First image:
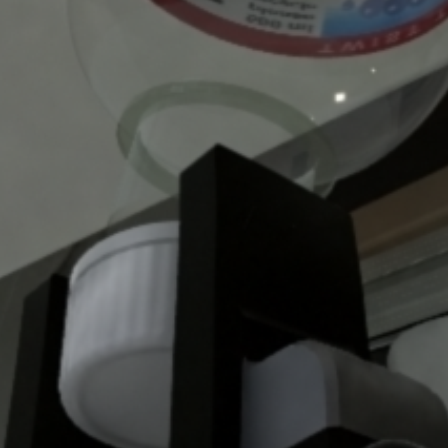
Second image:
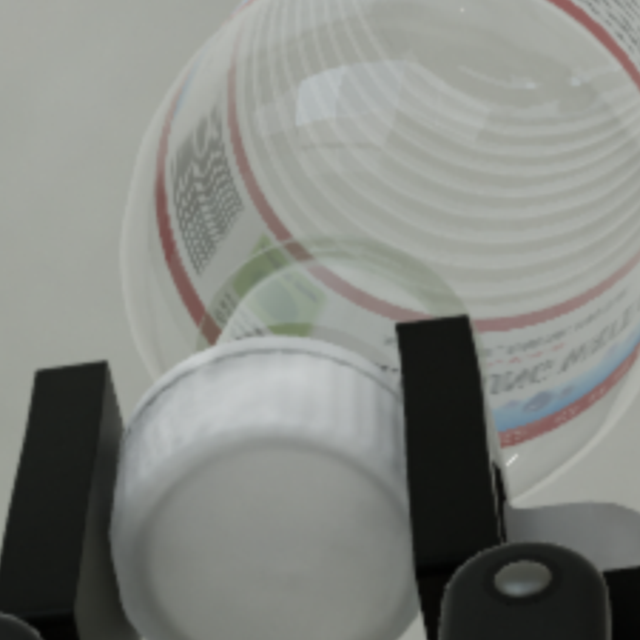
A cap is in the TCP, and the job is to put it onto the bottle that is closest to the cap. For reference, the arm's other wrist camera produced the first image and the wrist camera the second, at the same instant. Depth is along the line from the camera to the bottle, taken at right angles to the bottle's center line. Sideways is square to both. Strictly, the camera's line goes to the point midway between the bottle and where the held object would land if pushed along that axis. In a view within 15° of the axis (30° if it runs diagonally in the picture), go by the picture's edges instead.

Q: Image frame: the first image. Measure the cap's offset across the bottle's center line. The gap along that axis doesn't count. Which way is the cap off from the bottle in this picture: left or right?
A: left
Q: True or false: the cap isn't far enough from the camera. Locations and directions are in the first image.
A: False
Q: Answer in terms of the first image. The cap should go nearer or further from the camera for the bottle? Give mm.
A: Nearer, 2.1 mm.
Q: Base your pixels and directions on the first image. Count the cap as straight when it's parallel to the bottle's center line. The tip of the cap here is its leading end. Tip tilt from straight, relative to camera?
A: 8° away from the camera.
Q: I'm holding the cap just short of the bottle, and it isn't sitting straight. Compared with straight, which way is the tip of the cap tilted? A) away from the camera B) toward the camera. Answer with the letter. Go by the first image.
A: A
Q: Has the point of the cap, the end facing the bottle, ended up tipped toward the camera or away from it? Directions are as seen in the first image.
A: Away from it
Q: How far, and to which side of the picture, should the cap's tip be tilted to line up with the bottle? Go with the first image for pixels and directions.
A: 10° to the right
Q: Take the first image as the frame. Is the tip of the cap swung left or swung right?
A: It's swung left.
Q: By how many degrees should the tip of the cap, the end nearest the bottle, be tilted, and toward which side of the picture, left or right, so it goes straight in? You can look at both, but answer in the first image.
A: 10° to the right
